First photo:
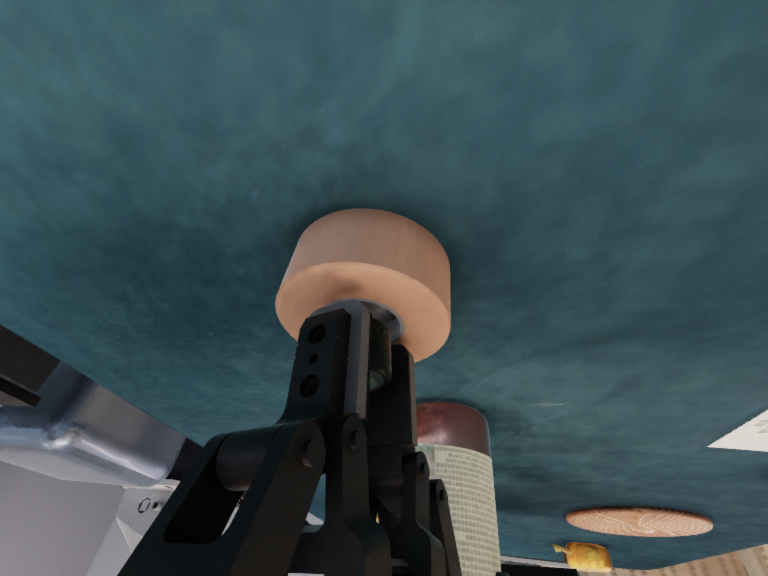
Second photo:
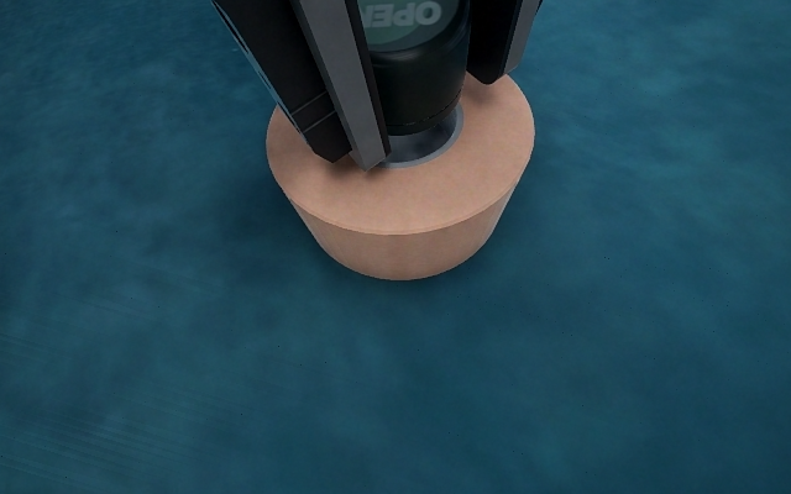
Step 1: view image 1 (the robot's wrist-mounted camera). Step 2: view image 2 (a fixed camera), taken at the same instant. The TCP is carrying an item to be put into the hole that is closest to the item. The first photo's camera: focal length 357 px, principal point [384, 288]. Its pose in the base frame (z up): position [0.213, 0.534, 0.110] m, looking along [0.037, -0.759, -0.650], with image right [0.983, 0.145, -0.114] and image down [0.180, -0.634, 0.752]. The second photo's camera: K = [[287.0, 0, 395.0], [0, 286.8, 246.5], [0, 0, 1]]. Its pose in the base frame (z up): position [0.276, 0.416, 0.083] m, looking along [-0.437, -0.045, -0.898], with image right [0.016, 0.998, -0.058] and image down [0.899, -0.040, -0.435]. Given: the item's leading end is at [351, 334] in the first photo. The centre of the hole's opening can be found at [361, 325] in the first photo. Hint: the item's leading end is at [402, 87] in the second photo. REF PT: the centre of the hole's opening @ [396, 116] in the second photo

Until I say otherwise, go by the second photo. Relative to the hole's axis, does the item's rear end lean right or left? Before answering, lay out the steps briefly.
Leading end at [402, 87]
10 mm back along its center line: [398, 49]
If it were straight, that would be at [400, 44]
The difference has a component of 2.7 px left
At about 4.61 px/mm, that's 2.7 / 4.61 = 0.6 mm
Its rear end leans asin(0.6 / 10) = 3° that way, so its leading end points right
=> left
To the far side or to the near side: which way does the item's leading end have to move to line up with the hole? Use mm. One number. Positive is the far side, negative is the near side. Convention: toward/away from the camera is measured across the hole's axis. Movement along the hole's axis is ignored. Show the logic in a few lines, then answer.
The second photo: leading end at [402, 87], hole at [396, 116]
The first photo: leading end at [351, 334], hole at [361, 325]
Let g be the gap along the axis, d the offset away from the second photo's camera, and s the offset to the right in the second photo
s ≈ 1.8 mm
In the second photo it looks 6.6 mm out along the axis: 0.77 g + 0.64 d - 0.01 s = 6.6
In the first photo it looks -3.2 mm across the axis (right is positive): -1.0 d - 0.02 s = -3.2
Solving: g = 6.0 mm, d = 3.2 mm
=> -3.2
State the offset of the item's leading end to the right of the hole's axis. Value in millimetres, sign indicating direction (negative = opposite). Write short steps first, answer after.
Leading end at [402, 87], hole at [396, 116]
Gap along the axis ≈ 6.0 mm
Pushed straight in, it lands at [403, 108]
Its miss has a component of 6.7 px right
Scale that way ≈ 3.76 px/mm
Offset = 6.7 / 3.76 = 1.8 mm
=> +1.8
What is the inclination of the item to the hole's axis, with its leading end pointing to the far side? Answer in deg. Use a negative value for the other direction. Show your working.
Leading end at [402, 87]
10 mm back along its center line: [398, 49]
If it were straight, that would be at [400, 44]
The difference has a component of 3.7 px to the near side
At about 2.73 px/mm, that's 3.7 / 2.73 = 1.4 mm
Its rear end leans asin(1.4 / 10) = 8° that way, so its leading end points to the far side
=> +8
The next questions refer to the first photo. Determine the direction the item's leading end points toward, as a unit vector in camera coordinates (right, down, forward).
[-0.01, -0.80, 0.60]
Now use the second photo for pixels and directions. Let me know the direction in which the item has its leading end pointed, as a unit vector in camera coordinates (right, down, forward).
[0.11, 0.31, 0.95]
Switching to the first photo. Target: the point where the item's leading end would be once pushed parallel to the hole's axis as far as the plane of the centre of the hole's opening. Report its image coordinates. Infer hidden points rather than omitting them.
[354, 321]
